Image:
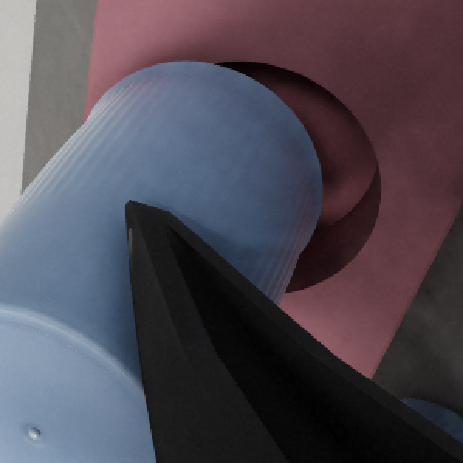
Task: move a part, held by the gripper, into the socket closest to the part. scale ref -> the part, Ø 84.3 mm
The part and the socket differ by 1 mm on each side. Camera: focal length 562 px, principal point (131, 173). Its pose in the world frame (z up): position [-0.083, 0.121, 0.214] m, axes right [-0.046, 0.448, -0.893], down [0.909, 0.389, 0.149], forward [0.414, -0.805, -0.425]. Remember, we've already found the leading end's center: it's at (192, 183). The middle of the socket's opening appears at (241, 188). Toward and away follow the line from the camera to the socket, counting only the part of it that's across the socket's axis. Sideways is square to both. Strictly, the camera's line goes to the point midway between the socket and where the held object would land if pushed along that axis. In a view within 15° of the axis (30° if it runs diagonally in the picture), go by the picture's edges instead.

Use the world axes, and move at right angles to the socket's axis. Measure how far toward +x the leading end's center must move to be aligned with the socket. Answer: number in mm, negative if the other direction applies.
0
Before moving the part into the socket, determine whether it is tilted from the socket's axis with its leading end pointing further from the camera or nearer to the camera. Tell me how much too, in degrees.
Further, 0.8 degrees
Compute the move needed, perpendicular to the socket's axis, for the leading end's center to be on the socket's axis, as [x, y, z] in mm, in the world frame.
[0.3, 11.8, -10.8]
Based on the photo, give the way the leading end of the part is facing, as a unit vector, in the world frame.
[-0.03, -0.68, -0.73]
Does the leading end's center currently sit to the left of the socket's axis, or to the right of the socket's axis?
Left
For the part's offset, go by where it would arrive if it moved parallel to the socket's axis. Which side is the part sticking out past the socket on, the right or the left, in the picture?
left
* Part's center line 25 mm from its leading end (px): (170, 218)
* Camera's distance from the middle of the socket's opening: 19.3 cm
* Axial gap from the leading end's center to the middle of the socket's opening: 4 mm
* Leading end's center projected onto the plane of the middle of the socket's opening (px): (195, 178)
